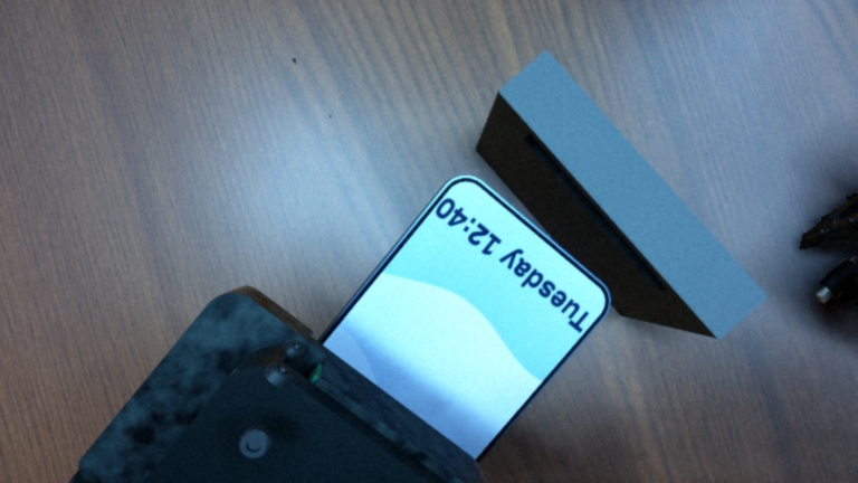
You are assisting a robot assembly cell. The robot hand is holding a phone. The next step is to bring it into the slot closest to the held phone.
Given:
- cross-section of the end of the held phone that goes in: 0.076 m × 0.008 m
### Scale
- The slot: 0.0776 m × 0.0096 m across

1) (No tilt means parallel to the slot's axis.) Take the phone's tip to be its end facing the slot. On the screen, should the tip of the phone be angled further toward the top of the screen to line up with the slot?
No

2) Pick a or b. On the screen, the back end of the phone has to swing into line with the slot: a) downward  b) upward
b

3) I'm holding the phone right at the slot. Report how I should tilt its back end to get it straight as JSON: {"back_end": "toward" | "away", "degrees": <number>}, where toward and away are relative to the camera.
{"back_end": "toward", "degrees": 8}

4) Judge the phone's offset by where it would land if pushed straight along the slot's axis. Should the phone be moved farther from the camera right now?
Yes

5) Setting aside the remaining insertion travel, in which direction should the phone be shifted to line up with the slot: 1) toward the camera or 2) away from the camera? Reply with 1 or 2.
2

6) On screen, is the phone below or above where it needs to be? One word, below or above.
above

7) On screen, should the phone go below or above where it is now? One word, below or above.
below
